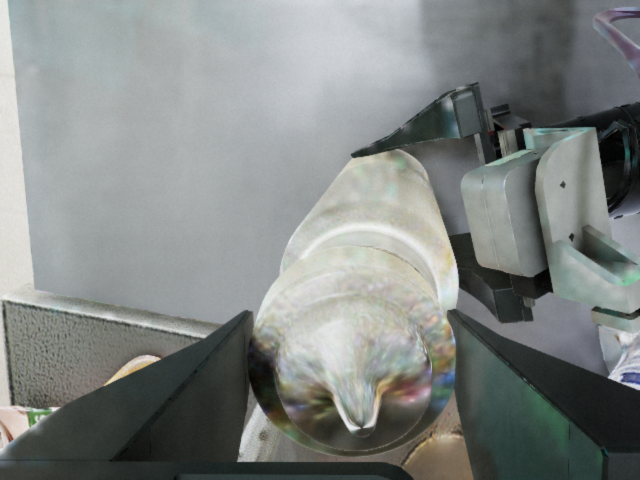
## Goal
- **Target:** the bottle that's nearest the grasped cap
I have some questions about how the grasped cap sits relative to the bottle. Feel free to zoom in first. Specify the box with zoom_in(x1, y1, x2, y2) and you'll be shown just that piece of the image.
zoom_in(180, 190, 470, 480)
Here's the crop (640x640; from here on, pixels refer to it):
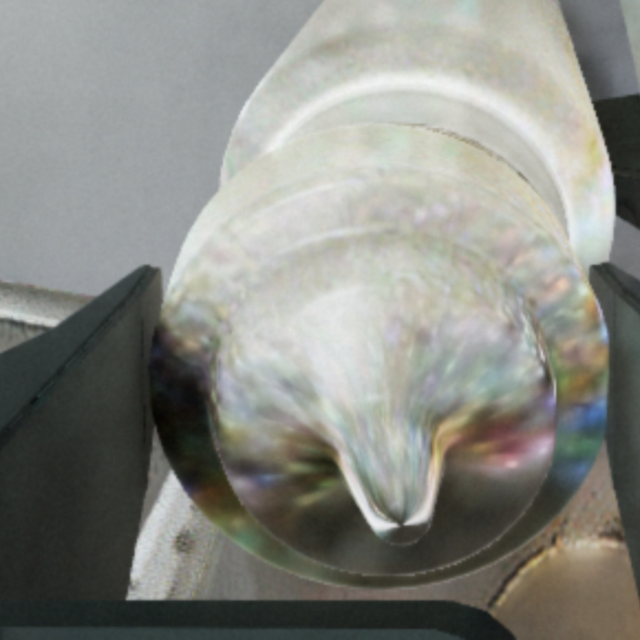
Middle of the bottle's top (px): (399, 278)
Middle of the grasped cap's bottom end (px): (375, 320)
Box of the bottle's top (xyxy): [234, 116, 572, 426]
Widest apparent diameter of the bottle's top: 340 px
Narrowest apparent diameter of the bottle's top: 303 px
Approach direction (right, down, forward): [0.16, -0.29, 0.94]
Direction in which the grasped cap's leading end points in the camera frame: [0.03, -0.25, 0.97]
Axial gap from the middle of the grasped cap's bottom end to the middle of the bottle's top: 14.2 mm
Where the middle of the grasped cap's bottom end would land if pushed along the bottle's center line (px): (384, 276)
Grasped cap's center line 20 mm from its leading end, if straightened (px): (358, 397)
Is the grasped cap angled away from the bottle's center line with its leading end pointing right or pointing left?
Left
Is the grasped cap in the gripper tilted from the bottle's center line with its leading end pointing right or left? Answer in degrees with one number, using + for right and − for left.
-7
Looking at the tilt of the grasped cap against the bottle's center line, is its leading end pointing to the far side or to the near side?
Far side
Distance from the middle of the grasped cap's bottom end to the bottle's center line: 2.4 mm
